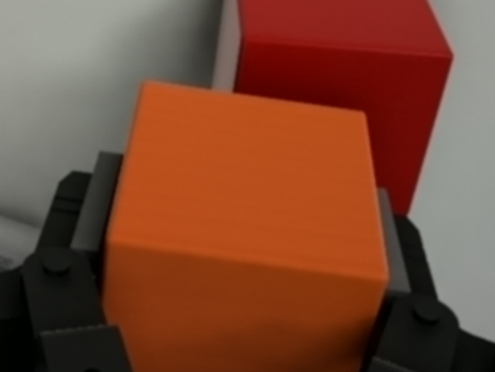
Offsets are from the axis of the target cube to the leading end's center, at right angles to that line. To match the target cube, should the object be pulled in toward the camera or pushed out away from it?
Pulled in

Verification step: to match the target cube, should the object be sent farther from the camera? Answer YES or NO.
NO

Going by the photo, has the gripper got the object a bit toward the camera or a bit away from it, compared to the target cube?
A bit away from the camera, 2 mm.

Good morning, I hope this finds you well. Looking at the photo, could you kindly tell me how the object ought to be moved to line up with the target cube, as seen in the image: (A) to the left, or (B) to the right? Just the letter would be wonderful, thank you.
B

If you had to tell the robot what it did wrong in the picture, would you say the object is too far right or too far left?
I'd say it's too far left.

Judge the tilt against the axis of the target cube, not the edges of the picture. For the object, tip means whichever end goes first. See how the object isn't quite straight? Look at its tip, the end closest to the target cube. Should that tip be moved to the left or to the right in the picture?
Left

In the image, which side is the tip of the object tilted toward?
Right
